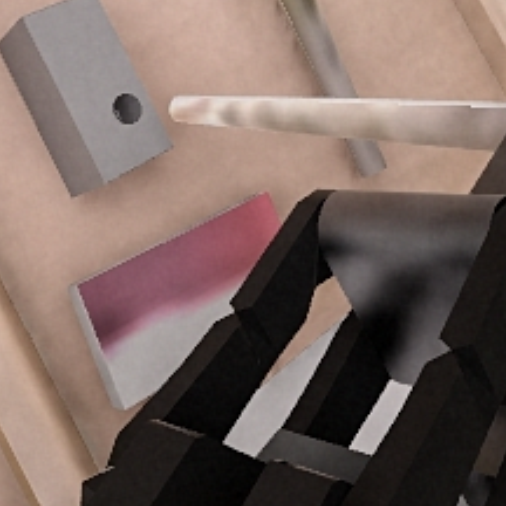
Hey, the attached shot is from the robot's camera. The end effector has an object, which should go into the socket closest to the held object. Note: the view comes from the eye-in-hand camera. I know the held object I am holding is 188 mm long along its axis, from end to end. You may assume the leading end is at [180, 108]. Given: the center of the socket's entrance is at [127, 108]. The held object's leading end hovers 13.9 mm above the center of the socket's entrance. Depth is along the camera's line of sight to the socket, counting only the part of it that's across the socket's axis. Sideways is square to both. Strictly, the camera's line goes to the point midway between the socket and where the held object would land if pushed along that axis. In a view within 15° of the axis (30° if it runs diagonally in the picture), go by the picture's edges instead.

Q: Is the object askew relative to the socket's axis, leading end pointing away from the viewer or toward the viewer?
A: toward
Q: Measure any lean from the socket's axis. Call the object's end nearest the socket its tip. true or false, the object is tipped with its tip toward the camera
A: true
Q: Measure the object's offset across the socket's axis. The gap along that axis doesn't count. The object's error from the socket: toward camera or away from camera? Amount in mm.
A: Away from camera, 9.5 mm.
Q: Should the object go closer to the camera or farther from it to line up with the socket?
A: Closer
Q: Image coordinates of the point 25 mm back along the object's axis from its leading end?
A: [231, 111]
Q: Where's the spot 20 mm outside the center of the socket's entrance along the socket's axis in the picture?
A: [152, 94]
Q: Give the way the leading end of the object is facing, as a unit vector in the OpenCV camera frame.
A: [-0.66, 0.04, 0.75]
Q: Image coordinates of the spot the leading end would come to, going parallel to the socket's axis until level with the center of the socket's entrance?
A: [162, 118]
